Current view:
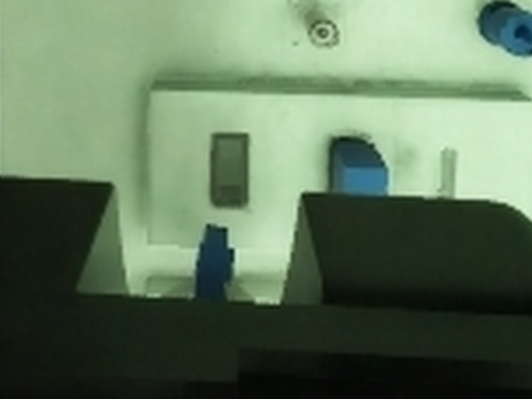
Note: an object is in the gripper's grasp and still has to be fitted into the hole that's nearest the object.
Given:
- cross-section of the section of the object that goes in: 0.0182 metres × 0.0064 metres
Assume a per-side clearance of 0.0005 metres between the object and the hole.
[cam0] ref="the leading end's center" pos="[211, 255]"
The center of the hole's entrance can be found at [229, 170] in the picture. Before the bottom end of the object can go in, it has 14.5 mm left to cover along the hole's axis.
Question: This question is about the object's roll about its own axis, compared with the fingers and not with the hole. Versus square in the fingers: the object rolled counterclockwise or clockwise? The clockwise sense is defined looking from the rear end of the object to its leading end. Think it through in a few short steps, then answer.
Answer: Across its leading end, its midline runs from [199, 253] to [222, 257]
Square in the fingers, that would run from [199, 255] to [222, 256]
So it's rolled about 8° clockwise
So: clockwise

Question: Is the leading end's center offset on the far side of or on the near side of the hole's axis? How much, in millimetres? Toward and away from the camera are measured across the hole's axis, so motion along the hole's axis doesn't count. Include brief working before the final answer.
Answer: Leading end at [211, 255], hole at [229, 170]
Gap along the axis ≈ 14.5 mm
Pushed straight in, it lands at [212, 223]
Its miss has a component of 53.9 px to the far side
Scale that way ≈ 3.14 px/mm
Offset = 53.9 / 3.14 = 17.2 mm
So: far side, 17.2 mm

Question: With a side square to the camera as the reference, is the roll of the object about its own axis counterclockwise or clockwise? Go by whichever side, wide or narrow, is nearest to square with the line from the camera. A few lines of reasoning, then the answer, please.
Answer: Across its leading end, its midline runs from [199, 253] to [222, 257]
Square to the camera, that would run from [199, 255] to [222, 256]
So it's rolled about 8° clockwise
So: clockwise

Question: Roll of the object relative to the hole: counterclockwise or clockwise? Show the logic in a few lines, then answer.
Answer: Across its leading end, its midline runs from [199, 253] to [222, 257]
Matched to the hole, that would run from [199, 255] to [222, 256]
So it's rolled about 9° clockwise
So: clockwise

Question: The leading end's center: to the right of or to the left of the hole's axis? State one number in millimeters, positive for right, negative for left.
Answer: -4.5

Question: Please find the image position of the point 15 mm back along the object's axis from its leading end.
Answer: [209, 296]

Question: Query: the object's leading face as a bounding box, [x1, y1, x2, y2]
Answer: [194, 223, 228, 287]

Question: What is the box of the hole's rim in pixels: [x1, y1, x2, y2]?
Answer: [216, 139, 242, 201]

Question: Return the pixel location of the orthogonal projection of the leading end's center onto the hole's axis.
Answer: [229, 197]

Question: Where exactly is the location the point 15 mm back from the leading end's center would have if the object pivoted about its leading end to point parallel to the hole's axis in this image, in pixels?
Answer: [208, 295]
